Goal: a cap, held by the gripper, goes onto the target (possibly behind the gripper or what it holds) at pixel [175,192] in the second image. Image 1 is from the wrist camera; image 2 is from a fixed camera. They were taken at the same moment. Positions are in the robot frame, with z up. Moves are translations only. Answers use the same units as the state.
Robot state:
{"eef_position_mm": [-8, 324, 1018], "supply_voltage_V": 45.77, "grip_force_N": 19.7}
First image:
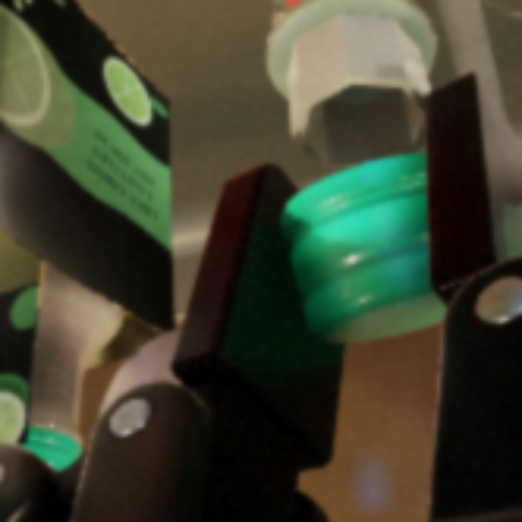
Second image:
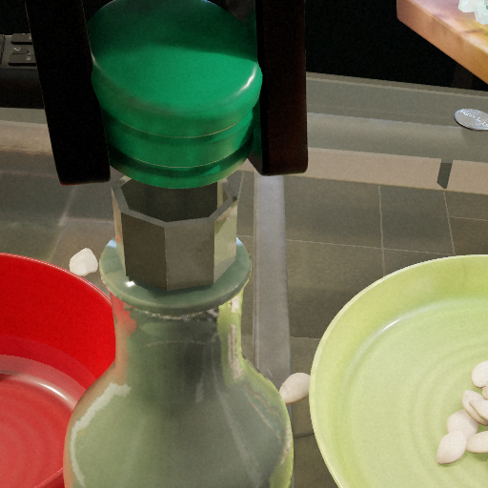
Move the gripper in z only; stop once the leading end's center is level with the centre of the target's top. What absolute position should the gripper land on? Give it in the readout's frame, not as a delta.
[-8, 324, 1006]
